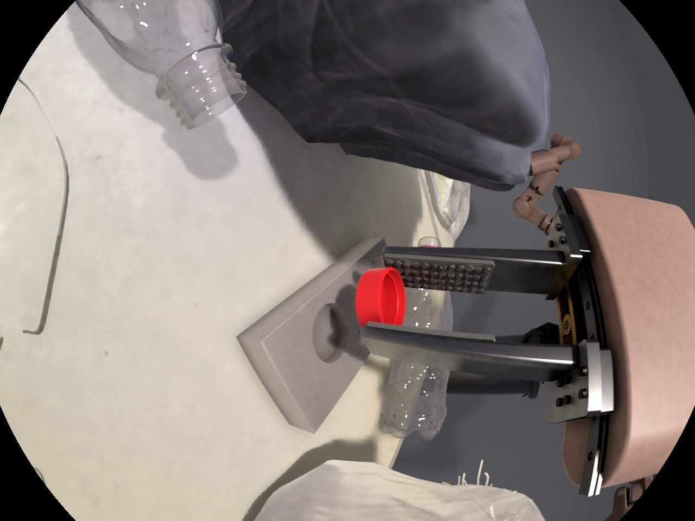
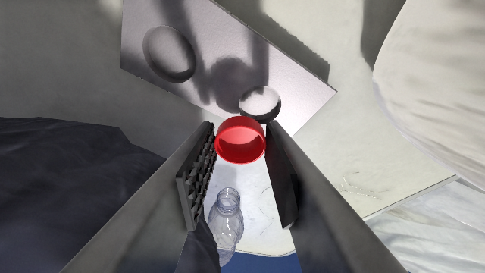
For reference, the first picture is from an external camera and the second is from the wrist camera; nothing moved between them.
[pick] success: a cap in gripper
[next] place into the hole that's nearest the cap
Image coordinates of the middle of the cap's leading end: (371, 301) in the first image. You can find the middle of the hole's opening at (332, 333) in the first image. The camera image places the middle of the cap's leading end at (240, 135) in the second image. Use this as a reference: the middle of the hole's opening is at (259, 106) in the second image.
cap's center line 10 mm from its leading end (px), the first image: (391, 301)
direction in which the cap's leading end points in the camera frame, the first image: [-0.84, 0.09, 0.54]
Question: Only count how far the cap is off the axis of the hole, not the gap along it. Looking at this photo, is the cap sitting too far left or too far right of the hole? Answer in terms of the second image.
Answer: It's sitting too far left.
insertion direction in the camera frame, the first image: [-0.84, 0.11, 0.54]
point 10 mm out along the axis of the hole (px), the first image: (348, 334)
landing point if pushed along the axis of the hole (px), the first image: (330, 302)
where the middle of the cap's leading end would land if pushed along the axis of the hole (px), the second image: (241, 116)
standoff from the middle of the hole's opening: 23.3 mm
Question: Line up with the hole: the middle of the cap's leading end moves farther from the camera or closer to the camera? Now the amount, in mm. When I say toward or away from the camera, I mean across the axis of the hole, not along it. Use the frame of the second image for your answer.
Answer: 7.6 mm closer
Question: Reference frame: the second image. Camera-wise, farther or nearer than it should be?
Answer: Farther
